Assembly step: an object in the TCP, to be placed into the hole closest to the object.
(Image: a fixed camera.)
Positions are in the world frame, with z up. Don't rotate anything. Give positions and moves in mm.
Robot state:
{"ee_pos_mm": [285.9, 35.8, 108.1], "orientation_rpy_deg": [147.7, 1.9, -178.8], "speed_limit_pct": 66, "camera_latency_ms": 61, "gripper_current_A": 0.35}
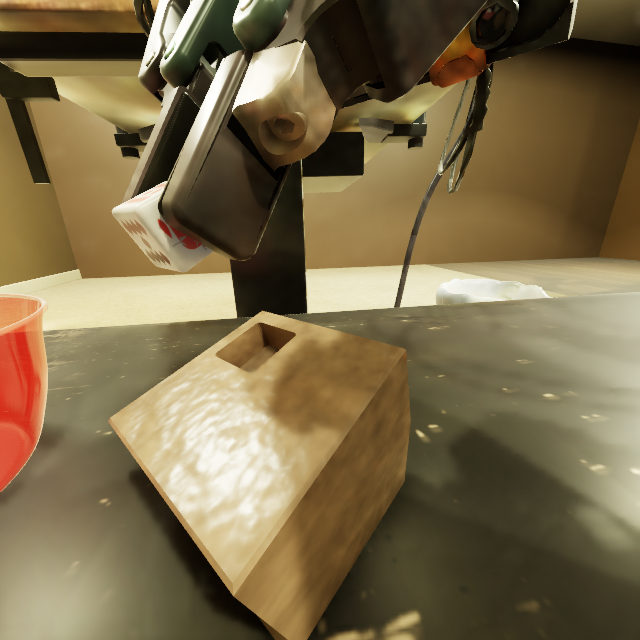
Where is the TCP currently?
[285.9, 35.8, 108.1]

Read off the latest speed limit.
66%

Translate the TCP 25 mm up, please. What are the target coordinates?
[285.9, 35.8, 133.1]
